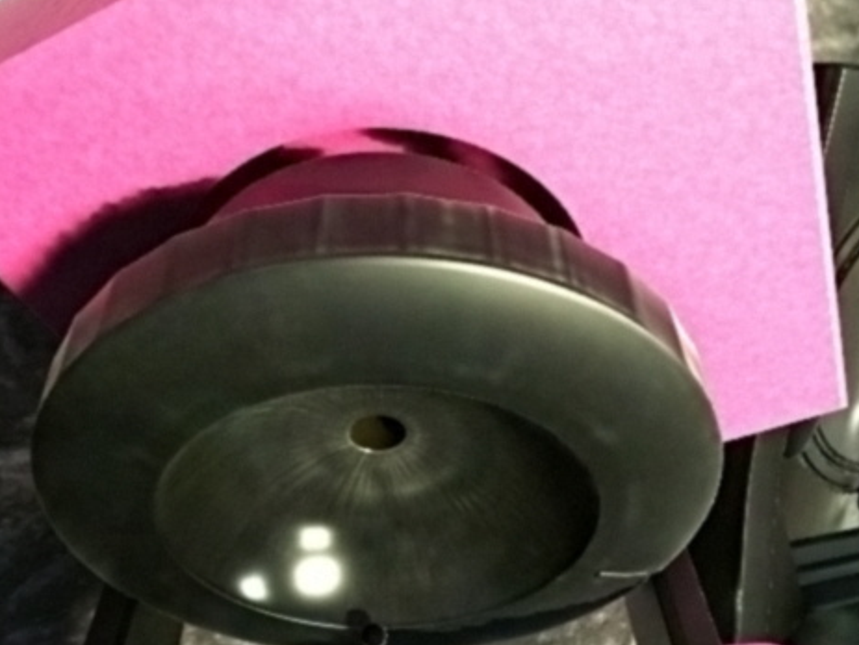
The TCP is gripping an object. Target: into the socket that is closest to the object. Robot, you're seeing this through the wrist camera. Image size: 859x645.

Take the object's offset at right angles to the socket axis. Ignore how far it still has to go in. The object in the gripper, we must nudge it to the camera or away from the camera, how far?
Away from the camera, 3.0 mm.
